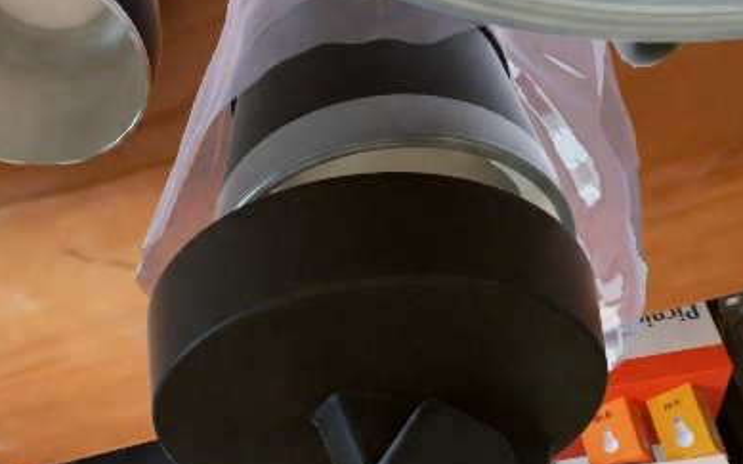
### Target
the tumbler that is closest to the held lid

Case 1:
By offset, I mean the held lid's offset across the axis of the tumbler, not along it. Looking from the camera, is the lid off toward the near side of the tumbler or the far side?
Near side

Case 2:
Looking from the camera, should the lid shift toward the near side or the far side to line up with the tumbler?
Far side
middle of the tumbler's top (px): (396, 279)
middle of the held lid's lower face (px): (375, 332)
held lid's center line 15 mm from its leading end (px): (383, 409)
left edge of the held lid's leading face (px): (156, 358)
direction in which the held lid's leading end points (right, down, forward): [-0.10, -0.77, 0.63]
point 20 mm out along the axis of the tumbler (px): (408, 368)
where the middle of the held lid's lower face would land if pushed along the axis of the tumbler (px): (367, 257)
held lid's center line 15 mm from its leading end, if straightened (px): (383, 409)
